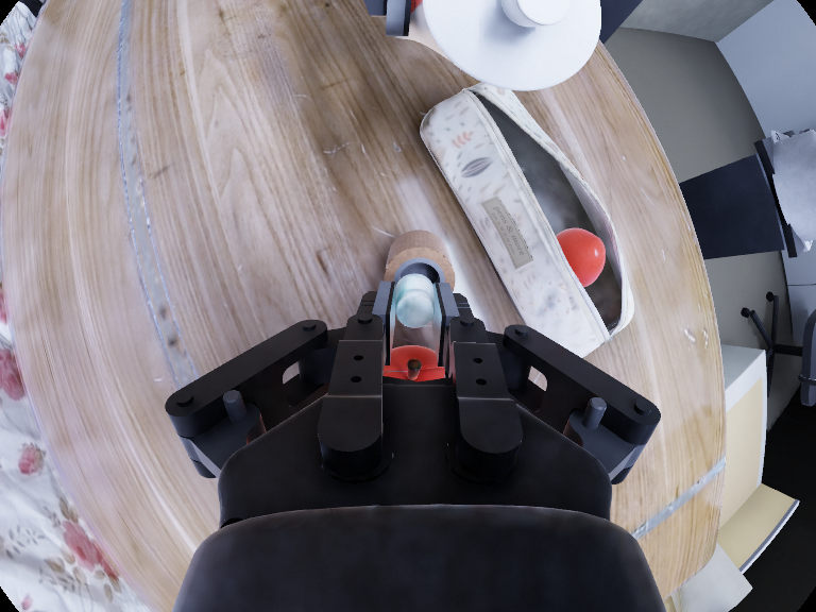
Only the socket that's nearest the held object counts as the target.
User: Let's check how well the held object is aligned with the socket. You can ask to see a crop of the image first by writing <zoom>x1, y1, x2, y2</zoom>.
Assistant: <zoom>370, 210, 480, 320</zoom>
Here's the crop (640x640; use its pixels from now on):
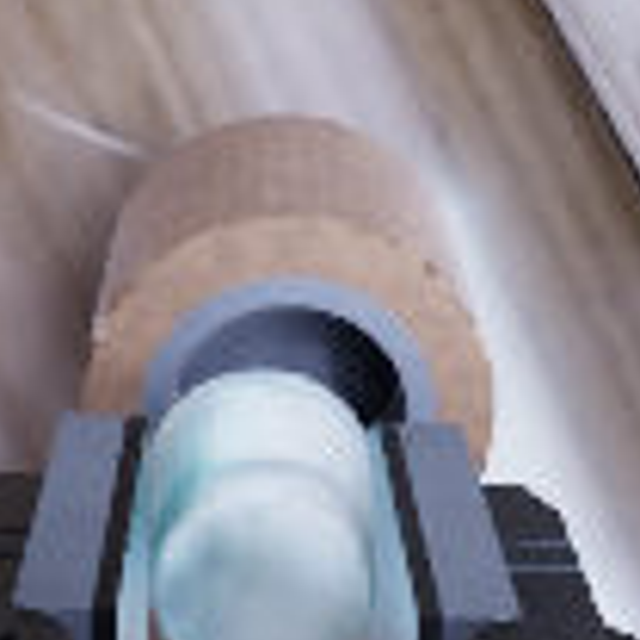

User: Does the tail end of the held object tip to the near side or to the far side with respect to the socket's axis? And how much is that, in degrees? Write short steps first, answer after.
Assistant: Leading end at (260, 476)
10 mm back along its center line: (261, 532)
If it were straight, that would be at (260, 532)
The difference has a component of 0.1 px to the far side
At about 11.81 px/mm, that's 0.1 / 11.81 = 0.0 mm
Its tail end leans asin(0.0 / 10) = 0° that way
Final answer: 0°

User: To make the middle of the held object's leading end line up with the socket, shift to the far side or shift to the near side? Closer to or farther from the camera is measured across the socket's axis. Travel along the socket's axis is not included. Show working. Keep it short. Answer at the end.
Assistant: Leading end at (260, 476), socket at (288, 418)
Gap along the axis ≈ 4.5 mm
Pushed straight in, it lands at (260, 453)
Its miss has a component of 34.4 px to the far side
Scale that way ≈ 11.17 px/mm
Offset = 34.4 / 11.17 = 3.1 mm
Final answer: Near side
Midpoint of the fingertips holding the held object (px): (257, 569)
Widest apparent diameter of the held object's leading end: 228 px
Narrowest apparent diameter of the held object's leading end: 207 px
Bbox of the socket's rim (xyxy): [168, 305, 408, 526]
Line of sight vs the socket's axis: 23°
